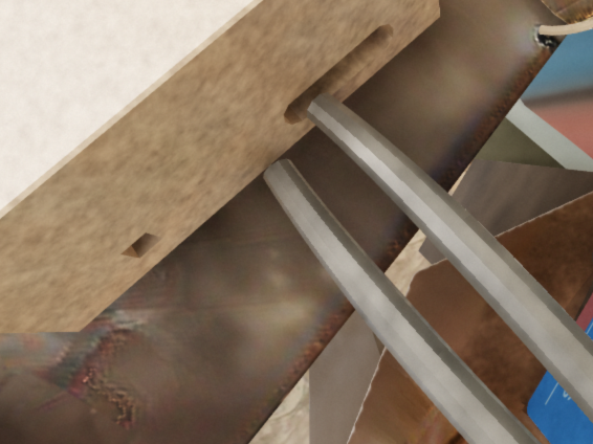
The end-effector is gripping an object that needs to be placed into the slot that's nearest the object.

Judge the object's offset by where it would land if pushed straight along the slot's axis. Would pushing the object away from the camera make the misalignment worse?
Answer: Yes
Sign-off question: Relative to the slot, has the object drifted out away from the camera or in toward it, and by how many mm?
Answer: Out away from the camera, 3 mm
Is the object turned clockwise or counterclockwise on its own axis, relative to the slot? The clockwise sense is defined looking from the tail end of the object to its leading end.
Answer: Counterclockwise
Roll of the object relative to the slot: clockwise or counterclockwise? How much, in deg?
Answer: Counterclockwise, 26.5°
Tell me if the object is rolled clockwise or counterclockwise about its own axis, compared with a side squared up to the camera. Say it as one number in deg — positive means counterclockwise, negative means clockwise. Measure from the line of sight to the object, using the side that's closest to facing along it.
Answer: 27.0
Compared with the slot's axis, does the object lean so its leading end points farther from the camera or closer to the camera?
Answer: Farther
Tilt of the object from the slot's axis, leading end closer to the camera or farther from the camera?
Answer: Farther
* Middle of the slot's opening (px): (340, 74)
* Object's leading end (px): (296, 137)
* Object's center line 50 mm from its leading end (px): (455, 312)
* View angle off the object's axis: 60.0°
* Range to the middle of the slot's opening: 11.4 cm
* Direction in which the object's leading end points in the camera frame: [-0.65, -0.67, 0.36]
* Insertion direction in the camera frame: [-0.66, -0.68, 0.32]
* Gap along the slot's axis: 3 mm
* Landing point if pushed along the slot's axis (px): (289, 129)
